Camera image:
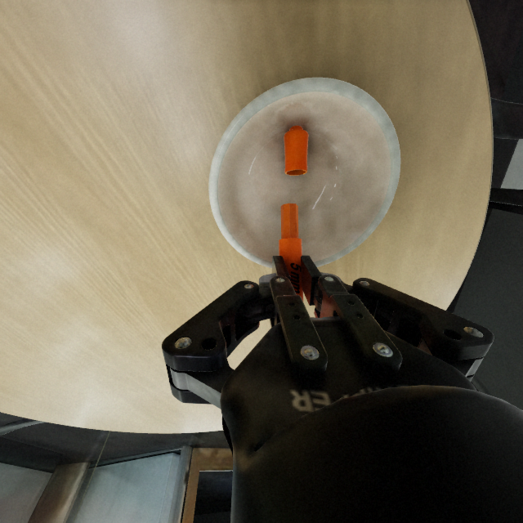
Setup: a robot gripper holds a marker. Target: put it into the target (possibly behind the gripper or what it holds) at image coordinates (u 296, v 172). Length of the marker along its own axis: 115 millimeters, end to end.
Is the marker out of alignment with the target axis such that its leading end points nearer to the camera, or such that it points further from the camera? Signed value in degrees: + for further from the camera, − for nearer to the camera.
11
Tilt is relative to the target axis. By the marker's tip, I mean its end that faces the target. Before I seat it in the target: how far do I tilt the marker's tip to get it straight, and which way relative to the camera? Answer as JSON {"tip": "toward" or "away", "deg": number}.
{"tip": "toward", "deg": 11}
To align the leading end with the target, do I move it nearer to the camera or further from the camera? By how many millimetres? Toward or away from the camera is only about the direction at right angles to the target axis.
Unclear from this view: somewhere between 5 mm nearer and 8 mm further. I'd look again from closer, or from another side.
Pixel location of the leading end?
[289, 206]
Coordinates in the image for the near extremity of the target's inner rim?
[296, 169]
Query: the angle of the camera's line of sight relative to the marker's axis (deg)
72
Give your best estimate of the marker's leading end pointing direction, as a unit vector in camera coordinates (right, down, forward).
[-0.01, -1.00, 0.07]
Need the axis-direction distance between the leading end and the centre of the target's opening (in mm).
26
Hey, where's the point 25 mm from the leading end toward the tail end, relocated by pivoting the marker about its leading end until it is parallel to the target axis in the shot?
[289, 237]
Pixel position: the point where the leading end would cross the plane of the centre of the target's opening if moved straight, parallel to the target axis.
[289, 172]
